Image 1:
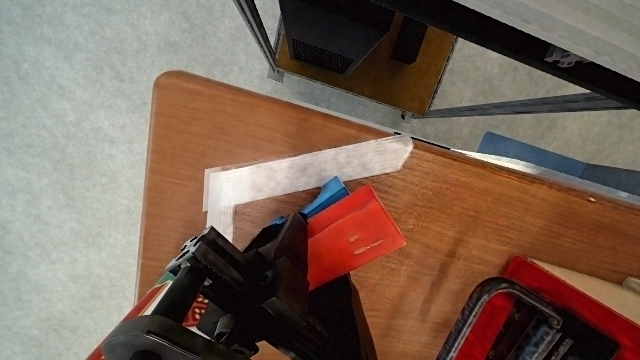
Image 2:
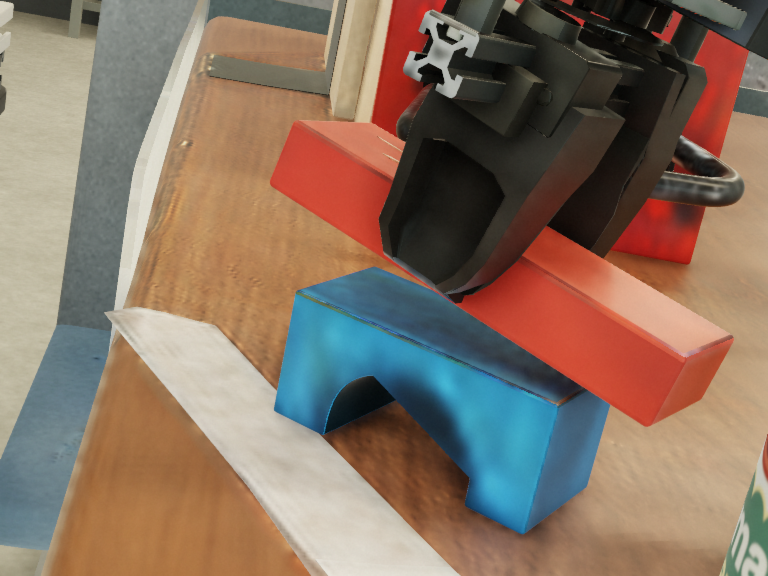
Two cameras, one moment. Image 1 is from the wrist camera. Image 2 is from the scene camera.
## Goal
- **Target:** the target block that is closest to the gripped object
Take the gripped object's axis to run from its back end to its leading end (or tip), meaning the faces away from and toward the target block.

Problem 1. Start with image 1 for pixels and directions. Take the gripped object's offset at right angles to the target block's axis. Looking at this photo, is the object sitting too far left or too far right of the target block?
It's sitting too far left.

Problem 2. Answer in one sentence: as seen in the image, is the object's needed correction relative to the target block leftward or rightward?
Its needed correction is rightward.

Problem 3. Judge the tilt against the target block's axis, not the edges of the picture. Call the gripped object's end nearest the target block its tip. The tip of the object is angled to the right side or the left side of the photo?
It is angled to the right side.

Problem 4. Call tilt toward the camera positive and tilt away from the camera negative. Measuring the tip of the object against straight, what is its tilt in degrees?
+10°
